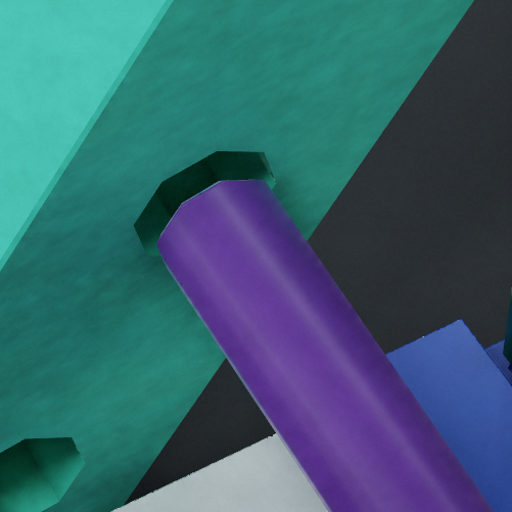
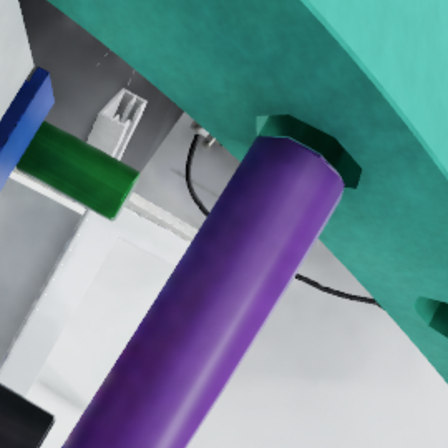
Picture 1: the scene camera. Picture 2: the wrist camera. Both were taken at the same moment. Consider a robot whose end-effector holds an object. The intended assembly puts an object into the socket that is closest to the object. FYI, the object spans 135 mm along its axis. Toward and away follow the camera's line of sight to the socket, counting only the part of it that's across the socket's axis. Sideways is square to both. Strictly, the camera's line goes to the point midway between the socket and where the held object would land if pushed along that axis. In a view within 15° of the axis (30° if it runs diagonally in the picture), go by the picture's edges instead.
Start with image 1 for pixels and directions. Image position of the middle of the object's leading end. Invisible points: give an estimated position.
(210,216)

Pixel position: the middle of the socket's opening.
(205,204)

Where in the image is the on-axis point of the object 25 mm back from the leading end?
(297,345)

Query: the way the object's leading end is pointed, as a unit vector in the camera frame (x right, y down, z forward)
[-0.46, -0.71, 0.54]

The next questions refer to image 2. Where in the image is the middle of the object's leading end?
(303,161)

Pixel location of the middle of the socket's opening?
(307,152)

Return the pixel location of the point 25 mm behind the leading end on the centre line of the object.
(237,270)

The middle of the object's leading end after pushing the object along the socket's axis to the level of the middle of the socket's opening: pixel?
(308,151)

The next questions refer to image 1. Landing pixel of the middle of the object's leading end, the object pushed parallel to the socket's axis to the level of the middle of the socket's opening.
(202,204)

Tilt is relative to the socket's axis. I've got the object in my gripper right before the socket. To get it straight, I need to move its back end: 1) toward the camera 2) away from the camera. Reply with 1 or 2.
1

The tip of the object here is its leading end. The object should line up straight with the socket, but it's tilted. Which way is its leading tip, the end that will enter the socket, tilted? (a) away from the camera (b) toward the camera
b

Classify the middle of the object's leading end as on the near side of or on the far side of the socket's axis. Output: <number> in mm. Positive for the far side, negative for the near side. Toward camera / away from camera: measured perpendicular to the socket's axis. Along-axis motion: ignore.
-0.2

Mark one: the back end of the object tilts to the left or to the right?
right

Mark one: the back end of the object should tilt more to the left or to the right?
left

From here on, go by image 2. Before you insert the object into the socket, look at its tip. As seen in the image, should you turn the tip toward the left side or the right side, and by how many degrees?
The left side, 1.8 degrees
